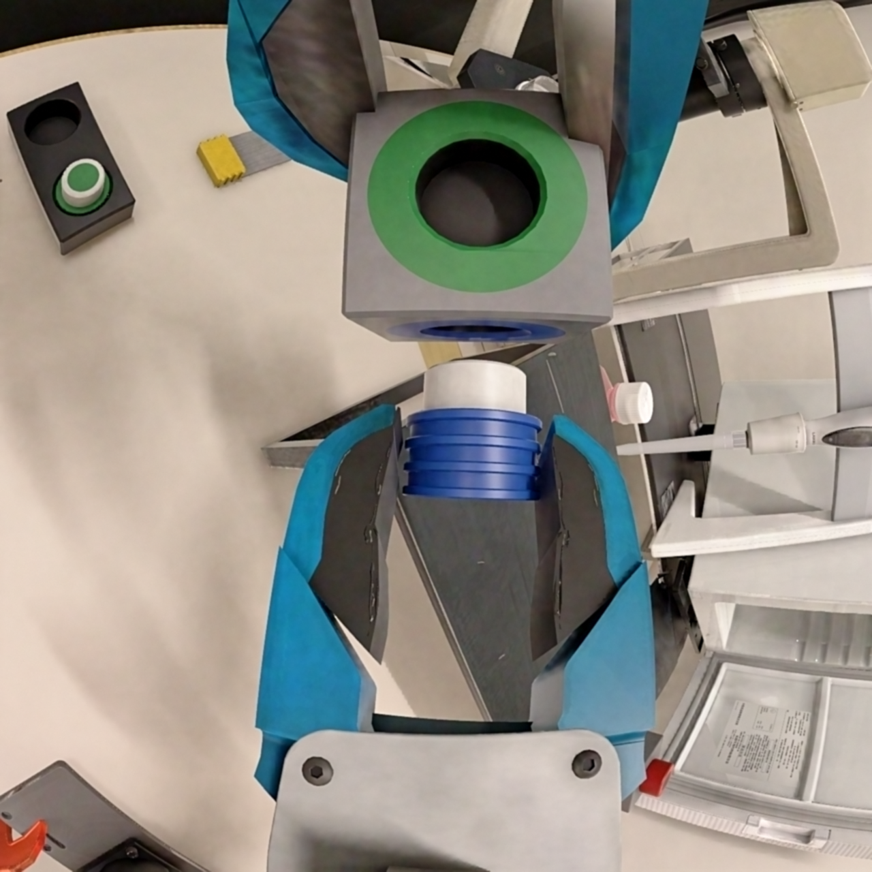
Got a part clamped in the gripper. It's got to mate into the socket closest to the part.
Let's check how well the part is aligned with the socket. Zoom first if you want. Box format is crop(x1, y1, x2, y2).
crop(350, 270, 590, 510)
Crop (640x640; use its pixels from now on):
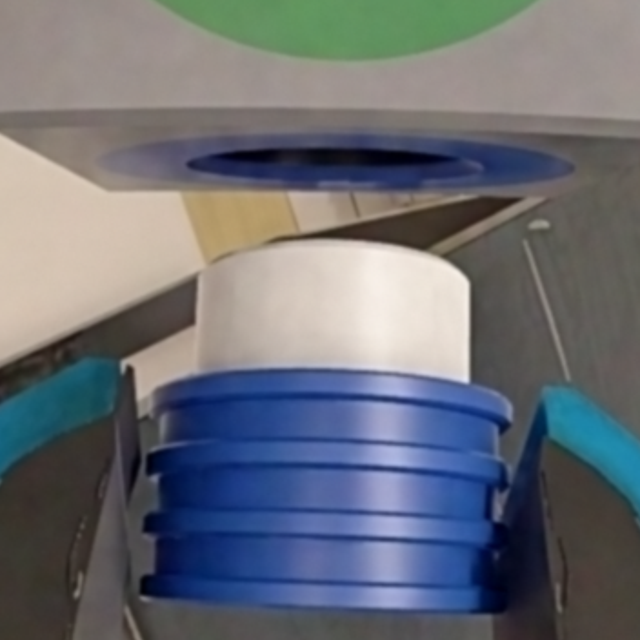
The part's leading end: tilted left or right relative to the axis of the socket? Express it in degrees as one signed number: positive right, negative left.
1
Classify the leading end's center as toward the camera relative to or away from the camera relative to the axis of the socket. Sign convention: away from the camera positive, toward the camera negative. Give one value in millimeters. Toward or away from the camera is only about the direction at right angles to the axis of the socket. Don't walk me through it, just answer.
-3.0
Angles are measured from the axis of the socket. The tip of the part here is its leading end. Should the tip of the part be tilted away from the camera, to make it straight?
No
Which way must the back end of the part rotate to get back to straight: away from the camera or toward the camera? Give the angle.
Away from the camera, 14°
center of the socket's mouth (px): (334, 166)
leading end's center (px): (333, 276)
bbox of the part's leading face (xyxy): [199, 237, 468, 308]
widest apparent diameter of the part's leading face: 269 px
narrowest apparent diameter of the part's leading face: 71 px
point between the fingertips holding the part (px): (327, 456)
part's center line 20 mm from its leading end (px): (329, 443)
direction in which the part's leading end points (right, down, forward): [0.04, -0.99, 0.12]
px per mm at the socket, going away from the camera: 0.9
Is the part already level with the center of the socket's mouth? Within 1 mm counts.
no
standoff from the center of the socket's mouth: 13.6 mm
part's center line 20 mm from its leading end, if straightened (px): (331, 443)
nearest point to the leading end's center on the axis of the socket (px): (333, 277)
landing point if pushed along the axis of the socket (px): (334, 163)
